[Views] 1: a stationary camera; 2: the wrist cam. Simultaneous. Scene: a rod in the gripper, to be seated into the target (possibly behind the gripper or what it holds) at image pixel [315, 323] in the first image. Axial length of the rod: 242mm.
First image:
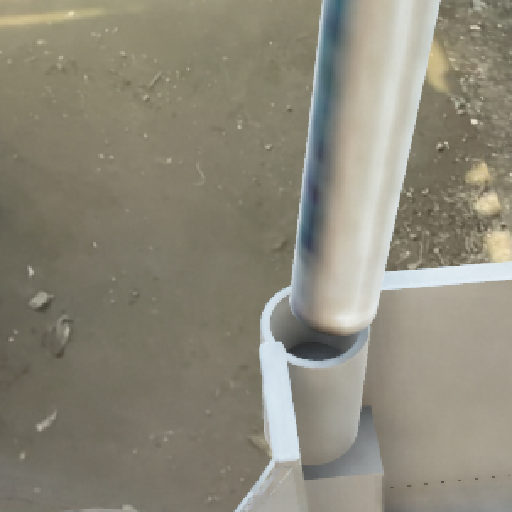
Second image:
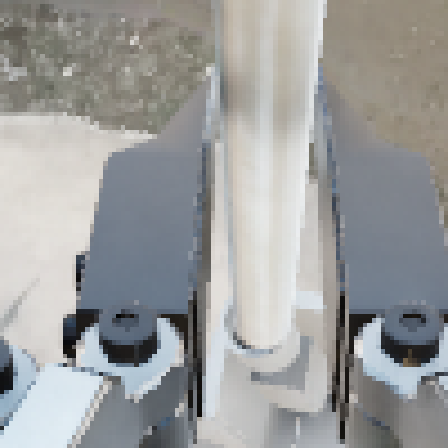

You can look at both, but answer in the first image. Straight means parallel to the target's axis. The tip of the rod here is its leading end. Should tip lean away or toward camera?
away

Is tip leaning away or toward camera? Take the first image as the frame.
toward

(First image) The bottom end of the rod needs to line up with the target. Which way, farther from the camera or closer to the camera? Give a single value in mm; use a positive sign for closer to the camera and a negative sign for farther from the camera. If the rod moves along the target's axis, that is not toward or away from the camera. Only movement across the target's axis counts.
0

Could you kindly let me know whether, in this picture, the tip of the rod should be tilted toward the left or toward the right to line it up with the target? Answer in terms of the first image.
The tip should be tilted toward the right.
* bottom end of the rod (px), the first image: [332, 306]
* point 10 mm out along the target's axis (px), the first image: [317, 281]
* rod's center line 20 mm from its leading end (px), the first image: [349, 199]
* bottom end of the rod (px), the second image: [262, 321]
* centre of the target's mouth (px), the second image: [253, 322]
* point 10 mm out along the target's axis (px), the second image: [248, 315]
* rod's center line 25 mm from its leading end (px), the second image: [262, 288]
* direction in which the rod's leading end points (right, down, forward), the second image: [-0.09, 0.42, 0.90]
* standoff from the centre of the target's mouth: 4 mm
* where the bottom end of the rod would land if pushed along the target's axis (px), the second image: [264, 324]
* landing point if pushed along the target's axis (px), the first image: [331, 322]
